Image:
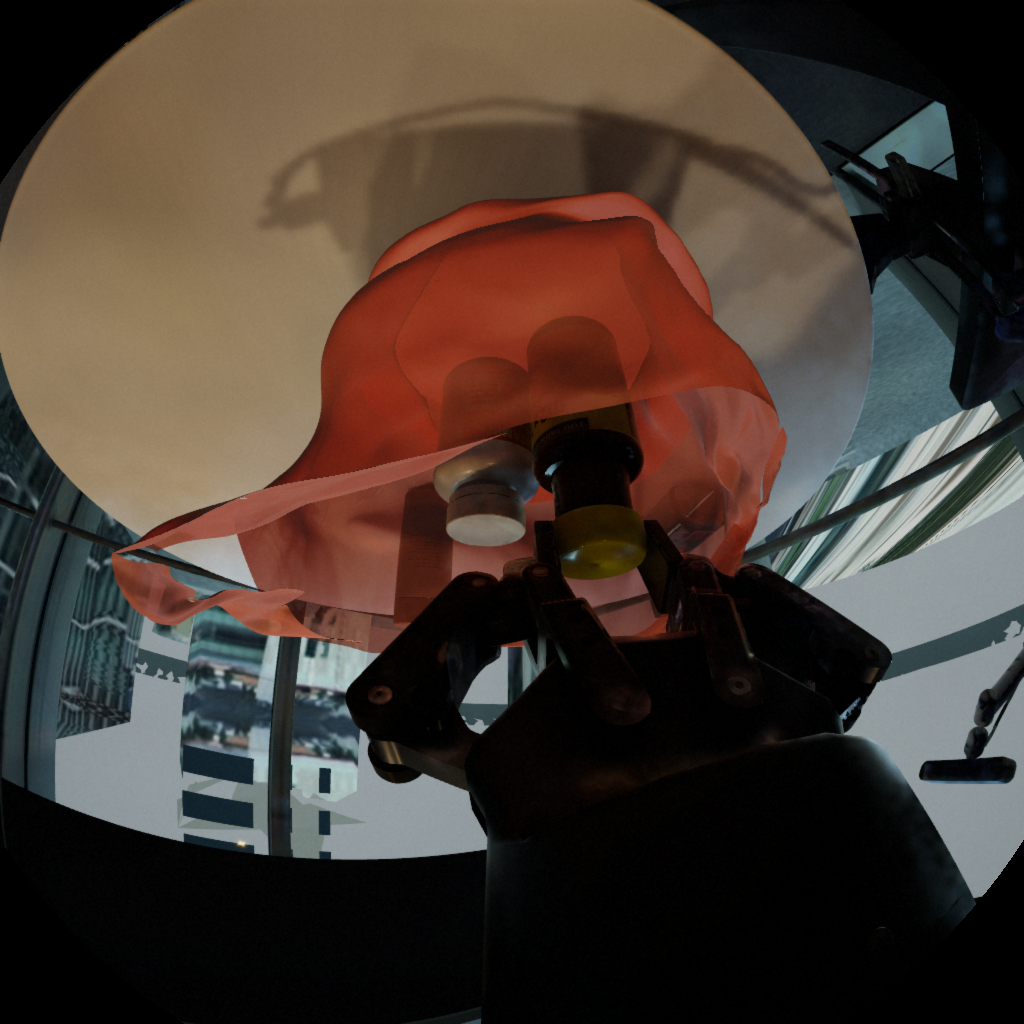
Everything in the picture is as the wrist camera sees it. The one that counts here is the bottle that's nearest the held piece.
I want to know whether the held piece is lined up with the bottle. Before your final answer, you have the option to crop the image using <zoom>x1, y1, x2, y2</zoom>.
<zoom>520, 470, 670, 620</zoom>
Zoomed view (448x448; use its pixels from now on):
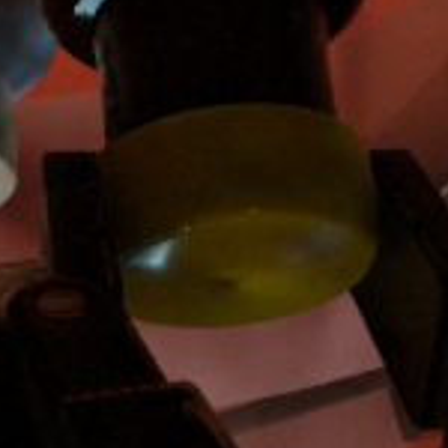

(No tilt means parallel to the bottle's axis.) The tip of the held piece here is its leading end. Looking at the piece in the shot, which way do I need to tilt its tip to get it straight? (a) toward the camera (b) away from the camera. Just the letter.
a

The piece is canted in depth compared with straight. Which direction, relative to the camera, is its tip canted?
Away from the camera

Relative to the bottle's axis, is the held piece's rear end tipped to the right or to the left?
Right

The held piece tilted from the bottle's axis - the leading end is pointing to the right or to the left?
Left
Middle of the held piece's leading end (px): [224, 179]
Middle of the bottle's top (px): [224, 153]
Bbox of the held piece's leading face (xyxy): [78, 103, 366, 242]
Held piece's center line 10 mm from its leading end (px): [232, 246]
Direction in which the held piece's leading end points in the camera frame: [-0.02, -0.86, 0.51]
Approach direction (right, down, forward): [-0.01, -0.89, 0.45]
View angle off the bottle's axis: 65 degrees
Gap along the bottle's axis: 0.0040 m
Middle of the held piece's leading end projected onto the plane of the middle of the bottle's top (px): [221, 153]
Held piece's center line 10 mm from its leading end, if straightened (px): [230, 248]
